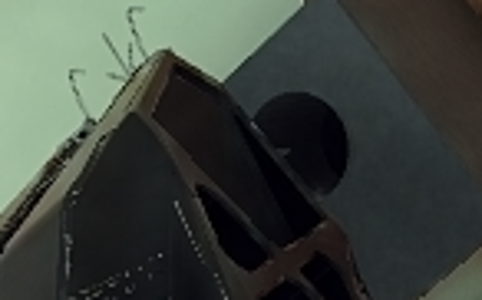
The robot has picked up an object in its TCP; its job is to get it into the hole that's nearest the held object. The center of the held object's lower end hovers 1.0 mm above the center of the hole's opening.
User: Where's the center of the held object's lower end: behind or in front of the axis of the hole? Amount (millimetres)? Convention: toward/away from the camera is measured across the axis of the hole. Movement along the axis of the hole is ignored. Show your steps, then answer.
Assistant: Leading end at [289, 150], hole at [296, 148]
Gap along the axis ≈ 1.0 mm
Pushed straight in, it lands at [295, 149]
Its miss has a component of 1.7 px away from the viewer
Scale that way ≈ 10.7 px/mm
Offset = 1.7 / 10.7 = 0.2 mm
=> 0.2 mm behind
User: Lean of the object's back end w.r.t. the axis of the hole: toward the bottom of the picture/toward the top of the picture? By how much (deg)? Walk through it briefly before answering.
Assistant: Leading end at [289, 150]
10 mm back along its center line: [221, 167]
If it were straight, that would be at [232, 159]
The difference has a component of 6.0 px toward the bottom of the picture
At about 12.69 px/mm, that's 6.0 / 12.69 = 0.5 mm
Its back end leans asin(0.5 / 10) = 3° that way, so its leading end points toward the top of the picture
=> 3 degrees down
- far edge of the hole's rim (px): [246, 156]
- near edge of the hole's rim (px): [348, 140]
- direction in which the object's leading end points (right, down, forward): [0.57, -0.15, 0.81]
